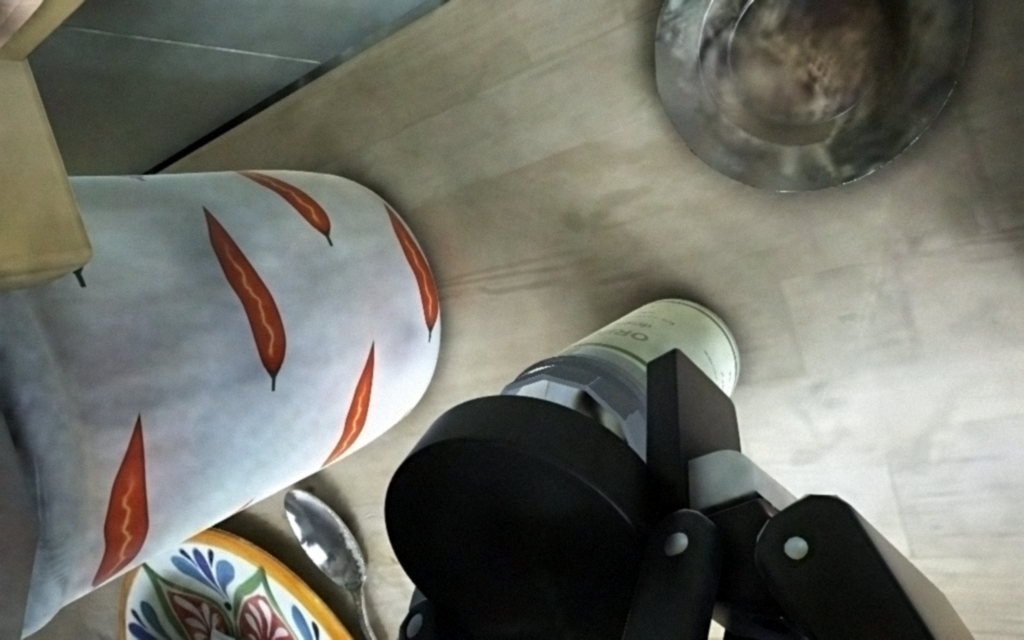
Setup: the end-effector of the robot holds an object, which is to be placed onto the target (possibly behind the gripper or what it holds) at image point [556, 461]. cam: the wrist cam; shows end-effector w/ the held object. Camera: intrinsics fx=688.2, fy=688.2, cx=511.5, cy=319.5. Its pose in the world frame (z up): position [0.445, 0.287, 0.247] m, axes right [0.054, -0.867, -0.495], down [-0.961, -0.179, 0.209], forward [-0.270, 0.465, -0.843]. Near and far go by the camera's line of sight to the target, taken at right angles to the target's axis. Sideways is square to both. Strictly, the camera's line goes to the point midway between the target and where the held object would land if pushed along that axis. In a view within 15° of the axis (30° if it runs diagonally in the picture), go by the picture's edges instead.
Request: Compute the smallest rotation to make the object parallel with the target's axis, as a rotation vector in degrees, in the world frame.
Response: [-9, 13, 0]
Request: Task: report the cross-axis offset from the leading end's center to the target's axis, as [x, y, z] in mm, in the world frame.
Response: [-9.8, 13.1, 0.0]
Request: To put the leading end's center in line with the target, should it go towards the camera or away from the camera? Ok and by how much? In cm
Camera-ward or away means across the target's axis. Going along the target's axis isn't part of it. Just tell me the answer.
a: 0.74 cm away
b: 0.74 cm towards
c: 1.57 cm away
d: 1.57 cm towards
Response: c
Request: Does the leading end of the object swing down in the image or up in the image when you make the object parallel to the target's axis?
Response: down
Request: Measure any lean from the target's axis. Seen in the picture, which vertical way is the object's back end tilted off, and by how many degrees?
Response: Down, 15.0°
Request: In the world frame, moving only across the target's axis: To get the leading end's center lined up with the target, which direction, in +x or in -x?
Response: -x
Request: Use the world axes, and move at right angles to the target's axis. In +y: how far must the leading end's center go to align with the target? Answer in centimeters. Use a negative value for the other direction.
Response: 1.31
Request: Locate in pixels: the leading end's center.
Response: (537, 507)
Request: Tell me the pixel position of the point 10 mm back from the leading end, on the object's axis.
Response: (518, 545)
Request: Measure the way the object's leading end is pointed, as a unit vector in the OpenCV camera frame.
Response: [0.36, -0.45, 0.82]
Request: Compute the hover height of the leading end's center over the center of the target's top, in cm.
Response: 3.64 cm
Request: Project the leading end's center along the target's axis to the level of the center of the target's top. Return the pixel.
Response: (609, 438)
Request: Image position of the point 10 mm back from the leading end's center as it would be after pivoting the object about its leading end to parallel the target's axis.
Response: (510, 532)
